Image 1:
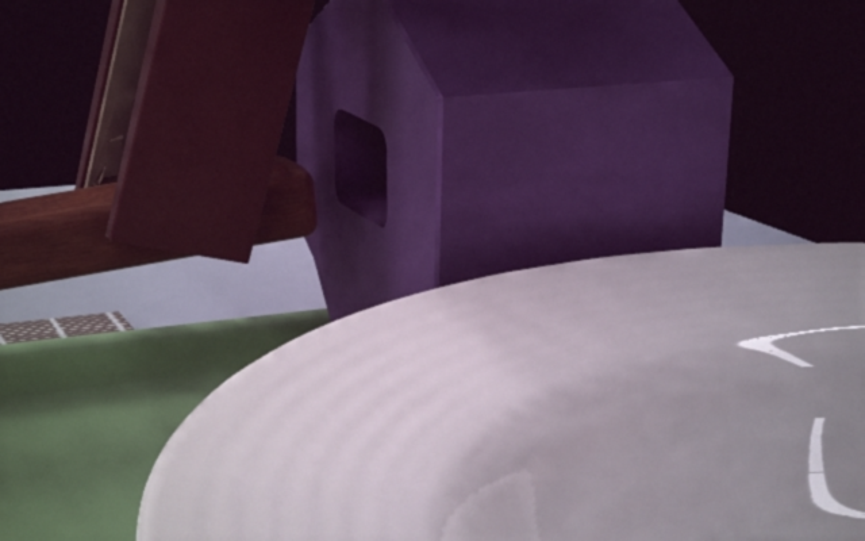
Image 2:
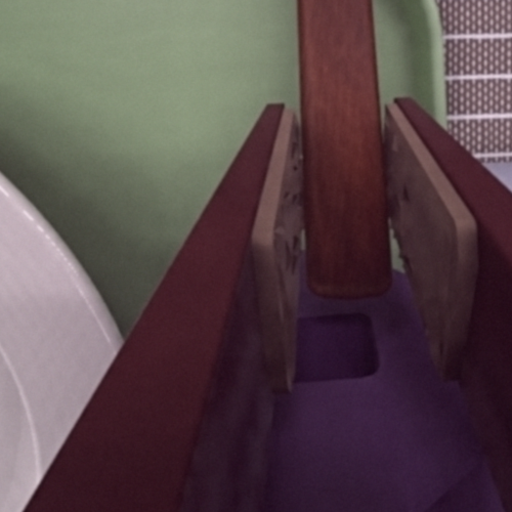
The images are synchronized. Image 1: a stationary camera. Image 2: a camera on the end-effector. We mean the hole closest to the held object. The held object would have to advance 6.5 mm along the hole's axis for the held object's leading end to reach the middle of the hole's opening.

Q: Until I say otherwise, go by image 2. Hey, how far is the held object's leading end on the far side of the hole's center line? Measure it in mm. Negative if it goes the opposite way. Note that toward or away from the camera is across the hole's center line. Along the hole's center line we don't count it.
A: 5.1
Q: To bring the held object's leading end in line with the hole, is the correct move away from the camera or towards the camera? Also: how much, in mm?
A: 5.1 mm towards
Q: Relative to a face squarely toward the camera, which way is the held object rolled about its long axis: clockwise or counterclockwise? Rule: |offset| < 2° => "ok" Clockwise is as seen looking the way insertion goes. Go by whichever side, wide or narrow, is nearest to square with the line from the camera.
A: ok
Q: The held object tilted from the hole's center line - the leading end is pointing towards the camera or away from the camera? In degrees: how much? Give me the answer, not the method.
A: 5° towards
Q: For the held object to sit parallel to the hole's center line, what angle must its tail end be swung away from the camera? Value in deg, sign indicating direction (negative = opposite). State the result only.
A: -5
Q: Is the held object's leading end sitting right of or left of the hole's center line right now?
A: right
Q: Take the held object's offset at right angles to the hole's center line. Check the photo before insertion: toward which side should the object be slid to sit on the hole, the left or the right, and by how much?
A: The left, 7.6 mm
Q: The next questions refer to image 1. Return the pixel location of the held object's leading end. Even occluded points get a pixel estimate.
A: (309, 192)
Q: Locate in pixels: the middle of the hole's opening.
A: (359, 166)
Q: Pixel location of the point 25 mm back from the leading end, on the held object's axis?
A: (170, 216)
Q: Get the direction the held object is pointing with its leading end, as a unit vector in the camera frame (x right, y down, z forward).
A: [0.91, -0.18, 0.37]
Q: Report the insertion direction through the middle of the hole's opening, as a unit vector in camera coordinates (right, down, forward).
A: [0.90, -0.11, 0.42]
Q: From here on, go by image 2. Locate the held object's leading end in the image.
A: (350, 291)
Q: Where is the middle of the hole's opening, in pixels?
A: (315, 344)
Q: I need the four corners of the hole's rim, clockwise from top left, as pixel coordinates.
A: (263, 320), (372, 311), (382, 376), (242, 387)
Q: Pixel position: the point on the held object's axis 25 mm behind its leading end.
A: (343, 167)
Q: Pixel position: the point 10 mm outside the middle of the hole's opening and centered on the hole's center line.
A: (310, 294)
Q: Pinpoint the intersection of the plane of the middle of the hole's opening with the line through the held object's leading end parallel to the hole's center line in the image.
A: (352, 322)
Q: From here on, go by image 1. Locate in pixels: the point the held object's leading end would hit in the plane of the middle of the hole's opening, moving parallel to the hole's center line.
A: (343, 188)
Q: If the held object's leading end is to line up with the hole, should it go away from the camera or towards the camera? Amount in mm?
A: 8.4 mm towards
